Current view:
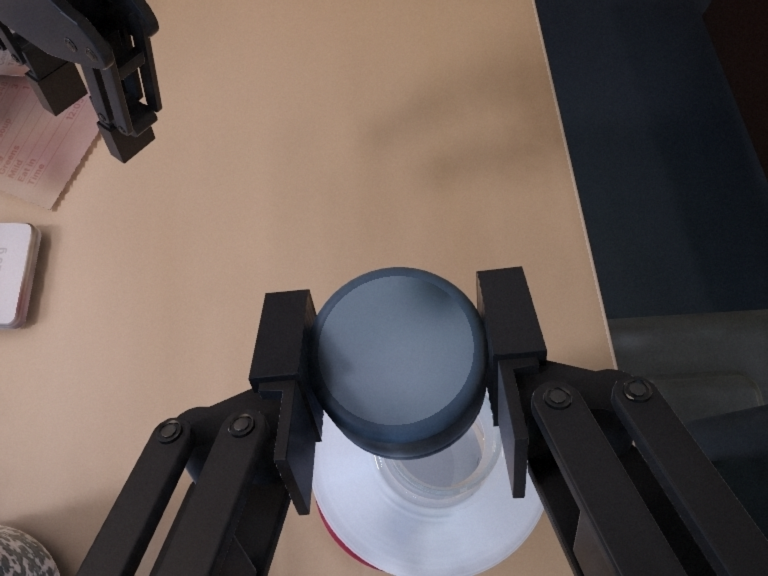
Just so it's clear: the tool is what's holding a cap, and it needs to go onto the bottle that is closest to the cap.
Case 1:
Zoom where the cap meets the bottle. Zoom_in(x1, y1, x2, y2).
zoom_in(210, 160, 580, 530)
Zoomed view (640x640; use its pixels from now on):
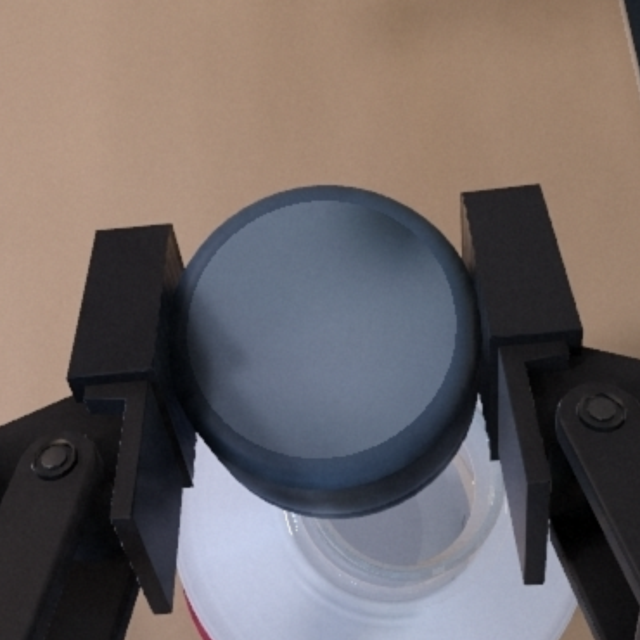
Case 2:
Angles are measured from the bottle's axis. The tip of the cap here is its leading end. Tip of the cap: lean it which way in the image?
Left
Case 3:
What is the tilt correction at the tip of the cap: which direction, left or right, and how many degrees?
Left, 6.8°
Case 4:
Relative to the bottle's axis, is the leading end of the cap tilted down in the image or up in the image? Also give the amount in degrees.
Down, 5.8°
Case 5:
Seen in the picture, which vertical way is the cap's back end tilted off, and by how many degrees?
Up, 5.8°
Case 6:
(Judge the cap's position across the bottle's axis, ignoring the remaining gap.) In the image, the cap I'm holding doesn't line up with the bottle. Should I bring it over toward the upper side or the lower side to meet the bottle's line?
lower
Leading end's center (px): (335, 374)
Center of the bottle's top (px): (405, 472)
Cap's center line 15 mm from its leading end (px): (322, 331)
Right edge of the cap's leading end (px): (478, 370)
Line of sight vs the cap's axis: 16.6°
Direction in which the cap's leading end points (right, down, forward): [0.12, 0.41, 0.90]
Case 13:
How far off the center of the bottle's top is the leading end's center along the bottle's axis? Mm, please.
Unclear when looking along the axis: about 11 to 25 mm. A look from the side would settle it.
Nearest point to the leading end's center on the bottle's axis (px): (422, 457)
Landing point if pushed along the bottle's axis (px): (331, 399)
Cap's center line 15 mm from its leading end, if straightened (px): (341, 347)
